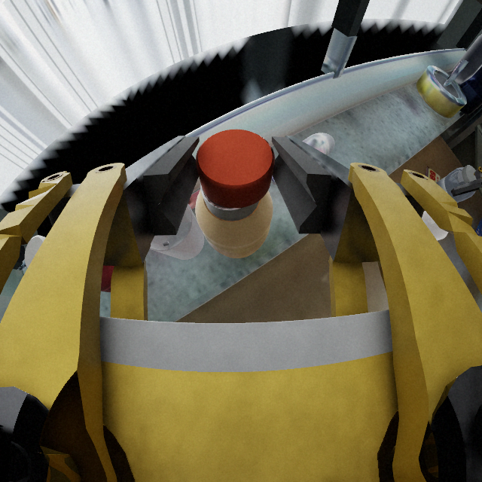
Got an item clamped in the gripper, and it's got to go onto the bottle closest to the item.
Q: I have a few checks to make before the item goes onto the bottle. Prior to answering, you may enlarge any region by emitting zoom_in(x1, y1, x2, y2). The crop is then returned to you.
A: zoom_in(150, 80, 290, 220)
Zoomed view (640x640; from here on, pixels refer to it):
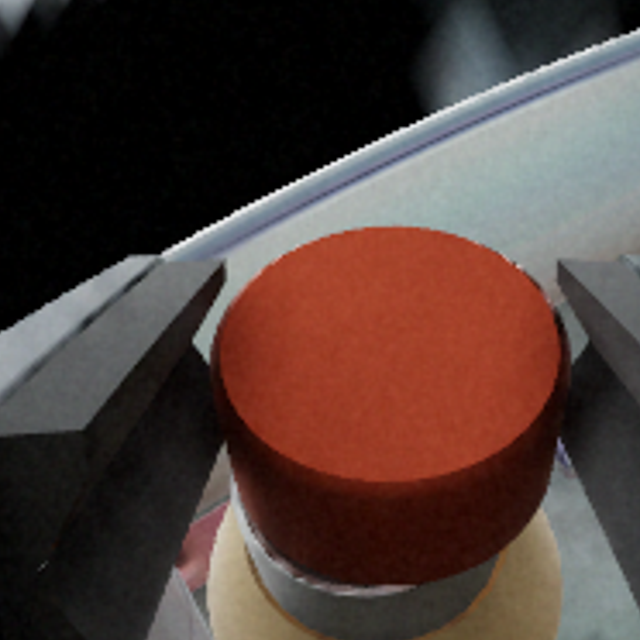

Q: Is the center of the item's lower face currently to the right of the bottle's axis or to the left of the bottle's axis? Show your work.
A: Lower end at [392, 444], bottle at [369, 469]
Gap along the axis ≈ 3.4 mm
Pushed straight on, it lands at [393, 456]
Its miss has a component of 25.2 px right
Scale that way ≈ 7.91 px/mm
Offset = 25.2 / 7.91 = 3.2 mm
=> Right

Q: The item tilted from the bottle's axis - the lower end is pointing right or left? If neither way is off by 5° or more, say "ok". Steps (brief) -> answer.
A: Lower end at [392, 444]
20 mm back along its center line: [389, 341]
If it were straight, that would be at [386, 361]
The difference has a component of 4.8 px right
At about 9.28 px/mm, that's 4.8 / 9.28 = 0.5 mm
Its top leans asin(0.5 / 20) = 1° that way, so its lower end points left
=> ok

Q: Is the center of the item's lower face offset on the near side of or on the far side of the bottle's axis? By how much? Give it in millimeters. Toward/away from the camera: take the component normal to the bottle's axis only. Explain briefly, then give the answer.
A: Lower end at [392, 444], bottle at [369, 469]
Gap along the axis ≈ 3.4 mm
Pushed straight on, it lands at [393, 456]
Its miss has a component of 10.8 px to the far side
Scale that way ≈ 7.04 px/mm
Offset = 10.8 / 7.04 = 1.5 mm
=> Far side, 1.5 mm

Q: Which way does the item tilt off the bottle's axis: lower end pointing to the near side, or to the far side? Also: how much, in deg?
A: Near side, 8°

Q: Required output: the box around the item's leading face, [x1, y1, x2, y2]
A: [232, 324, 552, 585]

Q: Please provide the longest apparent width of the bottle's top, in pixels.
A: 284 px

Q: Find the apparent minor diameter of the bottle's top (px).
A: 252 px

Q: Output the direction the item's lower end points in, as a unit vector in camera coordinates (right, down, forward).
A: [0.00, 0.33, 0.94]
